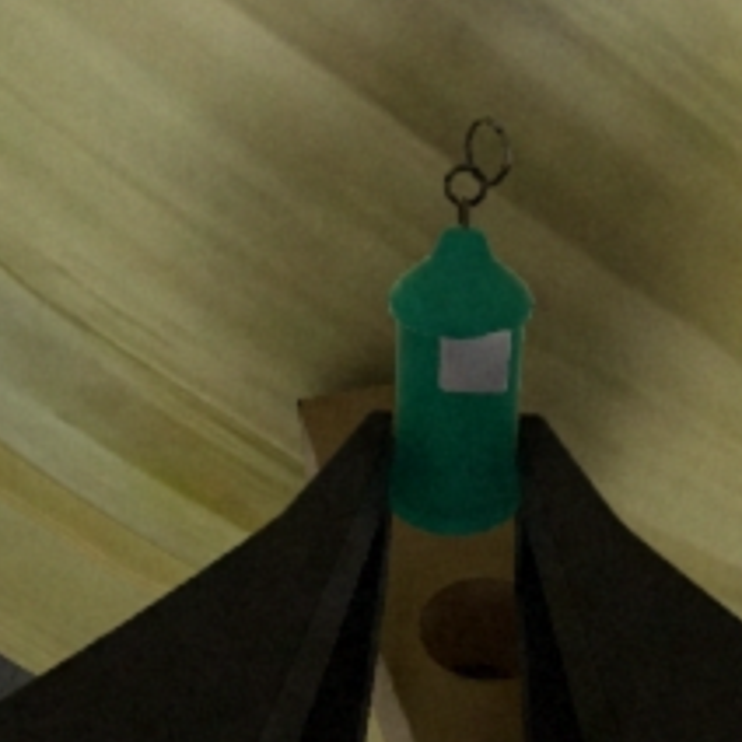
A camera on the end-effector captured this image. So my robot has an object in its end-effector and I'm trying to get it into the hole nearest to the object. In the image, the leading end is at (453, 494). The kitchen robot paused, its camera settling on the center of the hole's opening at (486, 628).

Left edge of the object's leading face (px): (386, 489)
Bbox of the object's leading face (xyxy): [385, 456, 521, 537]
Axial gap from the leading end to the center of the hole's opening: 0.035 m
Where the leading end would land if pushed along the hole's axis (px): (447, 629)
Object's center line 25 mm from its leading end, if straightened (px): (460, 354)

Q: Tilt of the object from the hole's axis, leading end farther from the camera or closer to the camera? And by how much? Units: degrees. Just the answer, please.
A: 8 deg closer

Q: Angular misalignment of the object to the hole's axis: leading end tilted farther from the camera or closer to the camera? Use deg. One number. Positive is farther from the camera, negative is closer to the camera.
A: -8

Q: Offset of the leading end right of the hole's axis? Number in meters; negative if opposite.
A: -0.007
